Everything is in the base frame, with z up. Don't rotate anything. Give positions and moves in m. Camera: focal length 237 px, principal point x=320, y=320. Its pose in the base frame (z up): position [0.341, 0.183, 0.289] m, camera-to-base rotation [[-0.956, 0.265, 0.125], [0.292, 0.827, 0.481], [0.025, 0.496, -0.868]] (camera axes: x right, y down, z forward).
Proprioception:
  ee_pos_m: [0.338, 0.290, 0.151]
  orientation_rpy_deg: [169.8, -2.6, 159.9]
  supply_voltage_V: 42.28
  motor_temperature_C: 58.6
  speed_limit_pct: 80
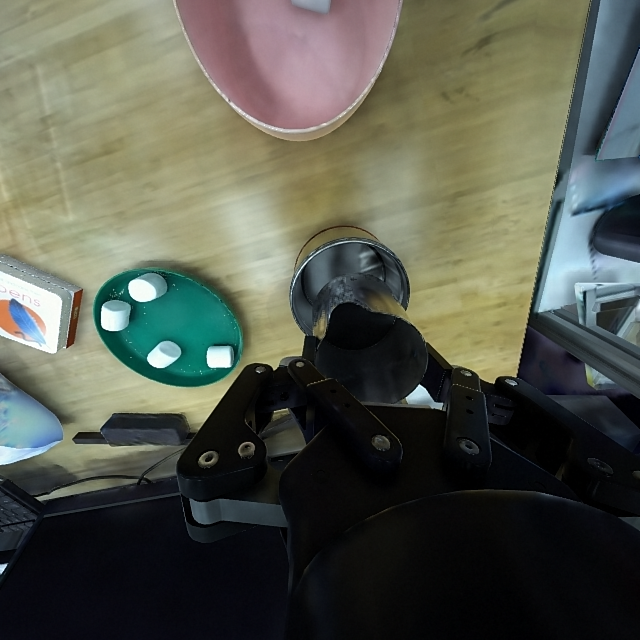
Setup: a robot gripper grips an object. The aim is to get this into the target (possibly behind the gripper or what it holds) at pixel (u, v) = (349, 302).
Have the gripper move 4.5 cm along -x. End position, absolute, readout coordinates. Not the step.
[0.293, 0.290, 0.151]
